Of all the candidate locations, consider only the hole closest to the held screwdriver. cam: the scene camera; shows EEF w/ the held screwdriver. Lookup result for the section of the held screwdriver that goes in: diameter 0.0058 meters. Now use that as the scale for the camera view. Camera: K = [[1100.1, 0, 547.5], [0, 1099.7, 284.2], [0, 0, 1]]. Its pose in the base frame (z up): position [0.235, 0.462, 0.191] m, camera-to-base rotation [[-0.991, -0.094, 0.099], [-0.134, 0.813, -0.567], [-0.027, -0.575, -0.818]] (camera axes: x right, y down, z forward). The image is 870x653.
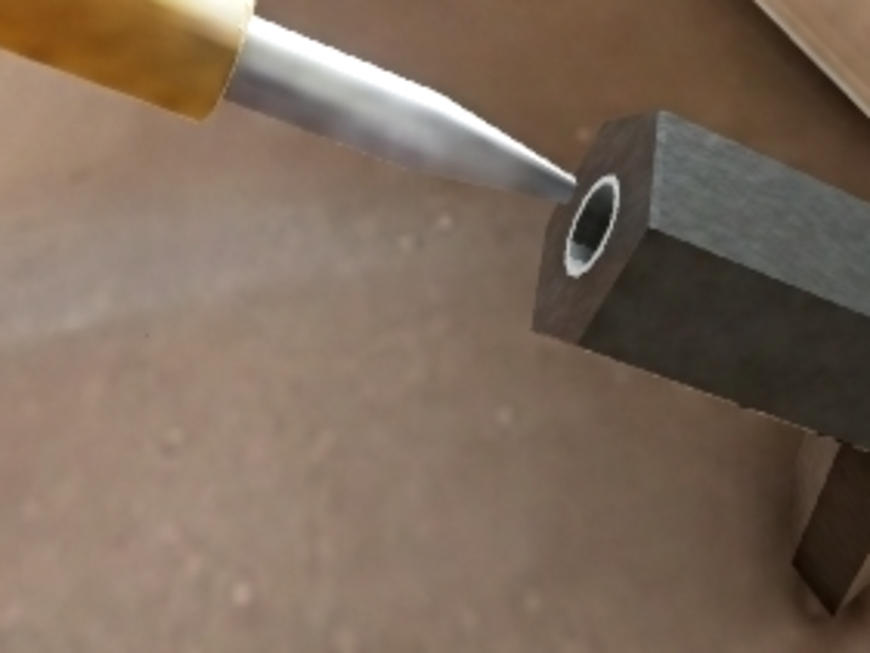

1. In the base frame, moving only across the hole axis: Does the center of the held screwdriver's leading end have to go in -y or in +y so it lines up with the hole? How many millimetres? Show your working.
Move down in the image ≈ 1.8 mm, along [0.29, 0.76, -0.58]
Move away from the camera ≈ -0.9 mm, along [0.39, -0.65, -0.65]
y: 1.8 × 0.76 + -0.9 × -0.65 = 2.0 mm
=> +y, 2.0 mm
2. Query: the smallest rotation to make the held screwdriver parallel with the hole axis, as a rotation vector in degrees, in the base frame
[2, 3, -3]
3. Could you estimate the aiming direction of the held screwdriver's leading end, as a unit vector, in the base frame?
[-0.84, -0.10, -0.54]
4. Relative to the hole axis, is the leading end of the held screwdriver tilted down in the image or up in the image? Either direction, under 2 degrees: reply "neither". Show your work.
Leading end at (569,190)
20 mm back along its center line: (313,88)
If it were straight, that would be at (311,84)
The difference has a component of 2.9 px down in the image
At about 14.93 px/mm, that's 2.9 / 14.93 = 0.2 mm
Its back end leans asin(0.2 / 20) = 1° that way, so its leading end points up in the image
=> neither
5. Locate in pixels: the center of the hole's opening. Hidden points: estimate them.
(591,225)
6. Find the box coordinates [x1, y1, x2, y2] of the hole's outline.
[569, 183, 615, 268]
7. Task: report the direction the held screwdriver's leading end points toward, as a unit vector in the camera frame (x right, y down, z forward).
[0.86, 0.31, 0.41]
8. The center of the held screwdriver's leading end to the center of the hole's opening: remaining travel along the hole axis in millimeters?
2.3 mm
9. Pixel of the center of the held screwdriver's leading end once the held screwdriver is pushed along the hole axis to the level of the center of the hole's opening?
(596,201)
